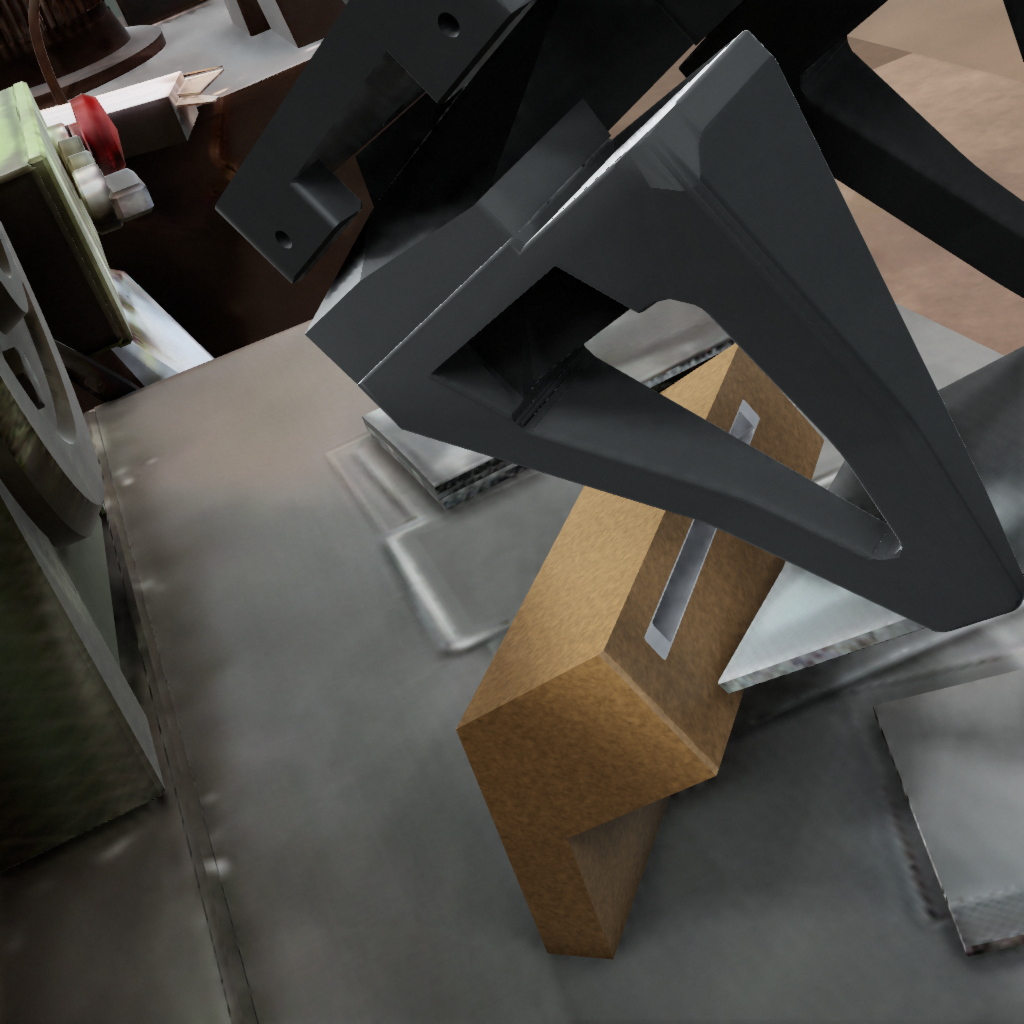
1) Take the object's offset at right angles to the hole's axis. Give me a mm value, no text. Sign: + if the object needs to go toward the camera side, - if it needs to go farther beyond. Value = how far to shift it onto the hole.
3.7

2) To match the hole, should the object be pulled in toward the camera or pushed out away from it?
Pulled in

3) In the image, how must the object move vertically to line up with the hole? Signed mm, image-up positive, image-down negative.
+12.7 mm

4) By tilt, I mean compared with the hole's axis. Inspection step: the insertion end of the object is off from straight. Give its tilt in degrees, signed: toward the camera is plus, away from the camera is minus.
-17°

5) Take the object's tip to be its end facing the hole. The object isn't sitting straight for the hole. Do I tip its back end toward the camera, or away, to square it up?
Away

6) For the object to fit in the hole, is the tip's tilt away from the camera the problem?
Yes

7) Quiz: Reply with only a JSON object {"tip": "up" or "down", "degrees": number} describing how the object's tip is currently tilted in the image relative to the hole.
{"tip": "up", "degrees": 2}

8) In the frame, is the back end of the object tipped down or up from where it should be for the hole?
down
